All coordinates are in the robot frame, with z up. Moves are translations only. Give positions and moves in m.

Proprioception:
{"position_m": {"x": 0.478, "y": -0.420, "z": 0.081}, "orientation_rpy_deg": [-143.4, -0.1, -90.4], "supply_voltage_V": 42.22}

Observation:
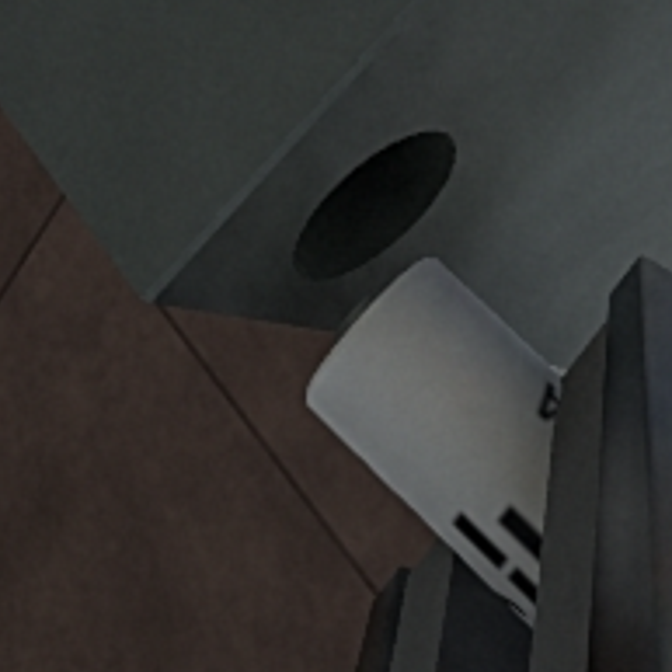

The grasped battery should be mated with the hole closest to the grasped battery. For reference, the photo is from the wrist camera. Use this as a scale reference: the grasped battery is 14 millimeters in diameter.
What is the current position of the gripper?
{"x": 0.478, "y": -0.420, "z": 0.081}
